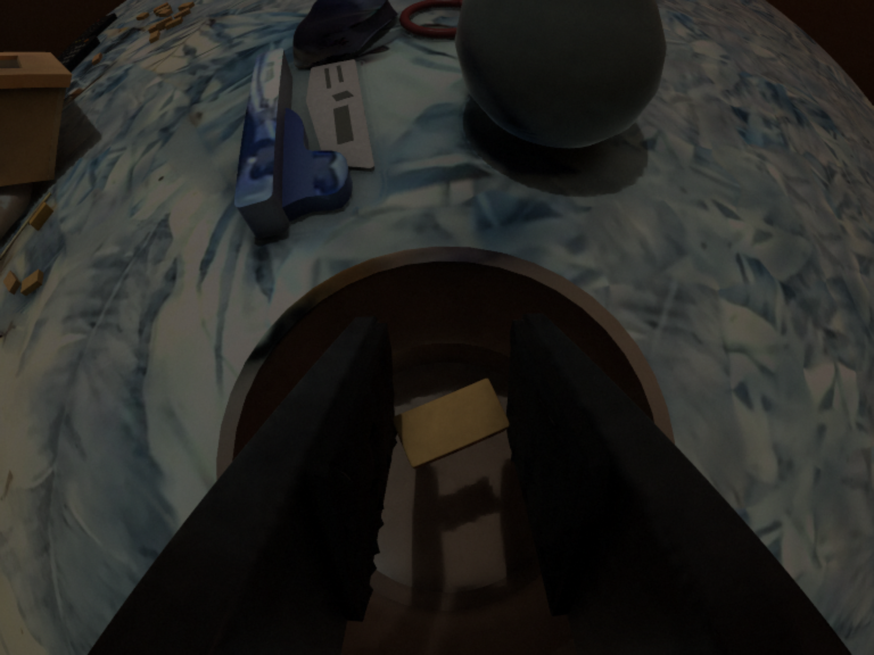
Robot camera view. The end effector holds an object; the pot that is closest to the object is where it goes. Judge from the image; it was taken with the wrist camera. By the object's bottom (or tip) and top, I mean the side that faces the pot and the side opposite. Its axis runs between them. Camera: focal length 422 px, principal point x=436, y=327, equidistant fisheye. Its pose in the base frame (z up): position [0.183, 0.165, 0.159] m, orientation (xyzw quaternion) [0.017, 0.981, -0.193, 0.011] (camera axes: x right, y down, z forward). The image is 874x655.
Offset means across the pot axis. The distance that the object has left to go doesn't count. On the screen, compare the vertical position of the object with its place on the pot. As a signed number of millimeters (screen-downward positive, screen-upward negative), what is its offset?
-7.4 mm
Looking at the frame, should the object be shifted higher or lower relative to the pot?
Lower
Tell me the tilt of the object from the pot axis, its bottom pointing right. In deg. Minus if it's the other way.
0
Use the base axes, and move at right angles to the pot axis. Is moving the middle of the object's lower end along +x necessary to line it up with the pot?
Yes
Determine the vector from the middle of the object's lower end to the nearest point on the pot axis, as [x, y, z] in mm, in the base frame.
[1.3, 7.4, 0.0]
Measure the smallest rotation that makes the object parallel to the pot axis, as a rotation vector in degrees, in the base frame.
[0, 0, 0]
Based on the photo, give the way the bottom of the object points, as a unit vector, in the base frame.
[0.01, 0.00, -1.00]
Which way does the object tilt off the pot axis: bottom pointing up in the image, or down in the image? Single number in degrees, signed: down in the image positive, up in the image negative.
0
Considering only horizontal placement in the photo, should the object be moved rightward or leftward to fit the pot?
It should be moved leftward.
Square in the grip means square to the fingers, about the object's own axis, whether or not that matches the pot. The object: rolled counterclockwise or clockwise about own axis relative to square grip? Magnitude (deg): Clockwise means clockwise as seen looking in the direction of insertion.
Counterclockwise, 22°
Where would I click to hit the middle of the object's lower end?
x=450, y=426
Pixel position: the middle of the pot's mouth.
x=445, y=464
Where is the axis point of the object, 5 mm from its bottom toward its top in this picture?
x=450, y=422
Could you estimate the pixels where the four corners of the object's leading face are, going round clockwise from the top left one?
x=394, y=422, x=485, y=384, x=506, y=430, x=413, y=470
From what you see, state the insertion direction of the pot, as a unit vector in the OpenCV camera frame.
[0.03, 0.38, 0.93]
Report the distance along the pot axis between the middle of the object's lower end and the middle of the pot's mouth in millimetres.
Hard to tell from nearly end-on: about 0 to 8 mm. A side view would help.
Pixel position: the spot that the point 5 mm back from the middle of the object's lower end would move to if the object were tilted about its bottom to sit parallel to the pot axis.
x=450, y=422
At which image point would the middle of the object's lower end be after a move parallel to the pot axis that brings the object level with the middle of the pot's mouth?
x=450, y=427
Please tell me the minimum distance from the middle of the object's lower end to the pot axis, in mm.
7.5 mm
